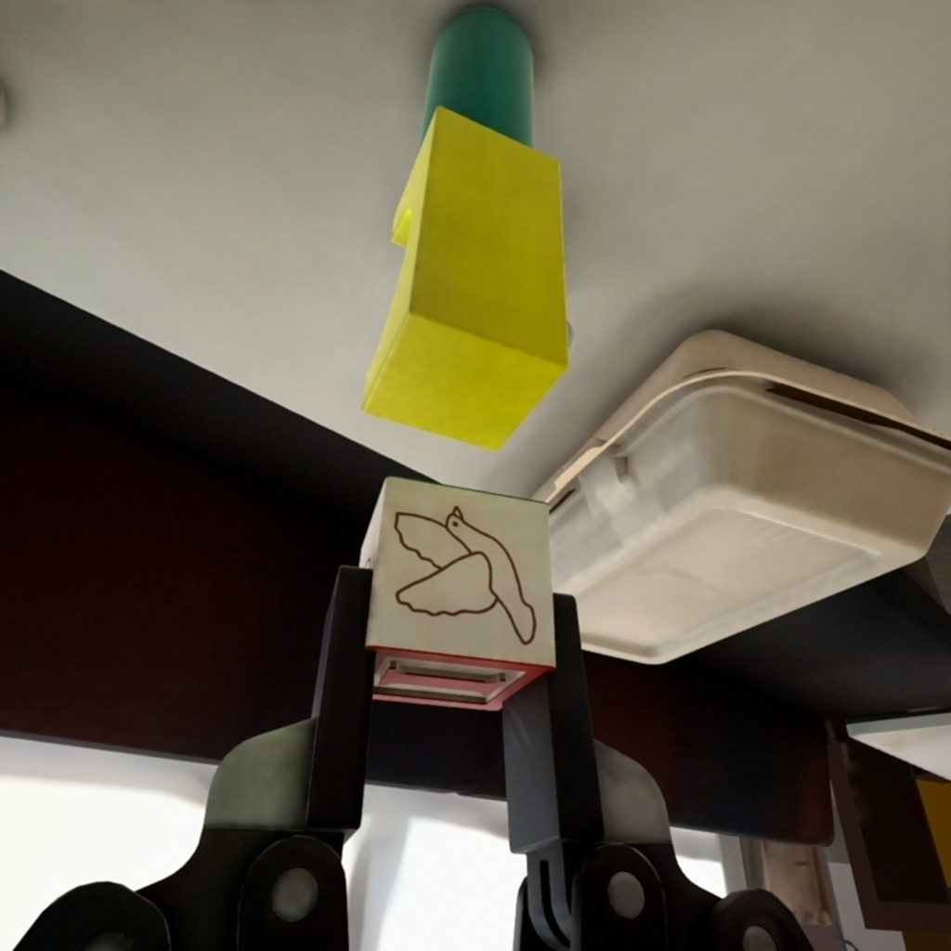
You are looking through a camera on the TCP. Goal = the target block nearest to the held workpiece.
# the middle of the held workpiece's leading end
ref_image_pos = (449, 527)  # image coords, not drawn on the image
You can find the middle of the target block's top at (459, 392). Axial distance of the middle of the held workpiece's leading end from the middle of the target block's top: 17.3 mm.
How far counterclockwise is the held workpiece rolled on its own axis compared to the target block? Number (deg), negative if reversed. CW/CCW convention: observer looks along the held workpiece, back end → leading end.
7
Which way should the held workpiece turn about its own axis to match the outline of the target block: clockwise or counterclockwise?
clockwise
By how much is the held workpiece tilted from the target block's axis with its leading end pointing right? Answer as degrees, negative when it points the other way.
-1
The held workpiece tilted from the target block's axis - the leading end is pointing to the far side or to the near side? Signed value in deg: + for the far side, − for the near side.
1
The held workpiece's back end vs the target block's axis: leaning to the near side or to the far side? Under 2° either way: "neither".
neither
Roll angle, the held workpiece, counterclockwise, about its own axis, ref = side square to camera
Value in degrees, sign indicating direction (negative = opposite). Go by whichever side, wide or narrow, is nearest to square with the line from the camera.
-13
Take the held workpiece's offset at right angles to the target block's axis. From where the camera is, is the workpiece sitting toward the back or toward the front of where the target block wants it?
back
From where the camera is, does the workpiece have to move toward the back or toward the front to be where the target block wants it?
front
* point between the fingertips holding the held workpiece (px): (445, 602)
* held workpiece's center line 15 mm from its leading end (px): (445, 600)
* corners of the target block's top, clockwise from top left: (408, 311), (571, 367), (497, 453), (358, 414)
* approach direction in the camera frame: [0.04, -0.85, 0.53]
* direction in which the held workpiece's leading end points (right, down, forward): [0.02, -0.84, 0.54]
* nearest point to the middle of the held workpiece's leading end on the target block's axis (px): (453, 472)
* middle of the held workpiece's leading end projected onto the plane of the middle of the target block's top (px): (454, 452)
